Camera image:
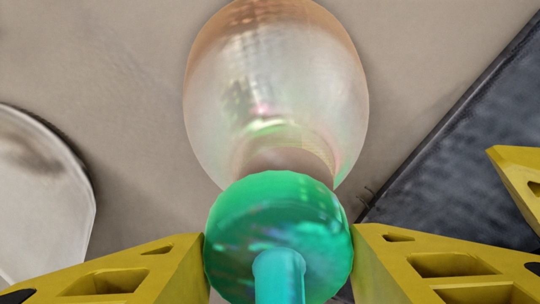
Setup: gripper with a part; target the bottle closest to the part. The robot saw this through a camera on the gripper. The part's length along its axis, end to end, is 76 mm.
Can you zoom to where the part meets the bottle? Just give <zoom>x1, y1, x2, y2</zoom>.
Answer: <zoom>160, 44, 420, 304</zoom>
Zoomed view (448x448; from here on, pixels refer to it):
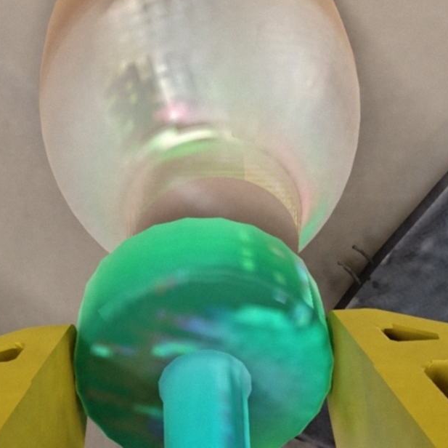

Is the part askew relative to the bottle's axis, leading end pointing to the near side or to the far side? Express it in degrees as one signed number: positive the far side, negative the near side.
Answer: 1

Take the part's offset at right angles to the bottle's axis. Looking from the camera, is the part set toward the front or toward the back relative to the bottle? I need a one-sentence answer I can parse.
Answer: It is set toward the back.

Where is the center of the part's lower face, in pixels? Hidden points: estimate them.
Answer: x=200, y=319

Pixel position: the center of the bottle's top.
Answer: x=215, y=250

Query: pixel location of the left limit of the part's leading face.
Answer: x=80, y=330

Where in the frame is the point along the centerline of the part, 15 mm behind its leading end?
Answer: x=205, y=398

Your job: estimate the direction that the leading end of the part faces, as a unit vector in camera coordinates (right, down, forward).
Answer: [-0.03, -0.46, 0.89]

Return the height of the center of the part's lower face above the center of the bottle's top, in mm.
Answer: 12.4

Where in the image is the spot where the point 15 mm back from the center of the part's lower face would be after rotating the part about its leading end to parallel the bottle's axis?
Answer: x=206, y=399

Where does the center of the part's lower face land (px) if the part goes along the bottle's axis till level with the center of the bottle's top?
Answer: x=196, y=266
